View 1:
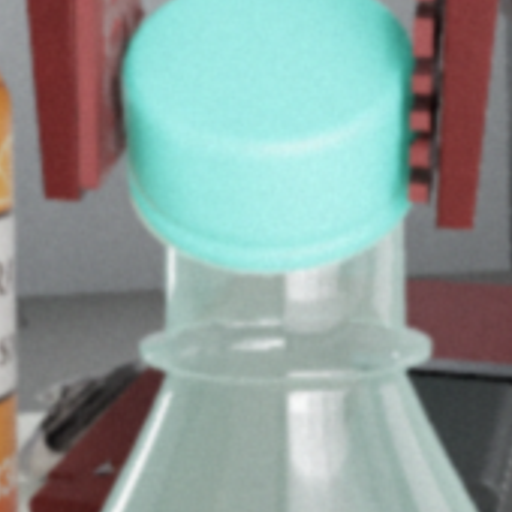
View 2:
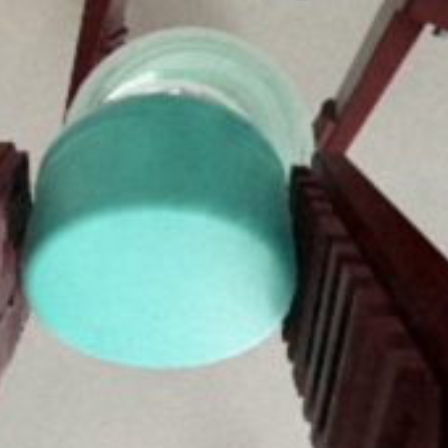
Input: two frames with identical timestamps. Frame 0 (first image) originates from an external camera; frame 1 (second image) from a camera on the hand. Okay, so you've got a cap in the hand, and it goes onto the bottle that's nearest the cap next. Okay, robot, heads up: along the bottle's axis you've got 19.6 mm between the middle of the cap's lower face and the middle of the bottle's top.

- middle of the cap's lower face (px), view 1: [273, 170]

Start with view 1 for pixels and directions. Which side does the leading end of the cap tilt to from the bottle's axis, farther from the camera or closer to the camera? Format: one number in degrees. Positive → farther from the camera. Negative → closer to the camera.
37

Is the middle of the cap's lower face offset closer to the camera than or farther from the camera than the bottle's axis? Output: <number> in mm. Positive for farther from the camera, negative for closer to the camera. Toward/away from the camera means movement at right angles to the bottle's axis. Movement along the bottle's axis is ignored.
-2

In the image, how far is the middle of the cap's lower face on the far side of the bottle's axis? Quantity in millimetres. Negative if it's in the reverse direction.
-2
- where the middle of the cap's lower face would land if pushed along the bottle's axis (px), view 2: [169, 186]
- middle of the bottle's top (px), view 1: [285, 338]
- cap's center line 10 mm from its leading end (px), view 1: [270, 102]
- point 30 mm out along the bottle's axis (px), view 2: [160, 189]
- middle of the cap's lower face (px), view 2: [160, 199]
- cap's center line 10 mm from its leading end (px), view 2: [158, 254]
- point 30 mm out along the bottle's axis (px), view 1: [281, 78]
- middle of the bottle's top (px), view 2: [174, 172]
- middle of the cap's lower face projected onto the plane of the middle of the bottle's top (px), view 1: [276, 341]
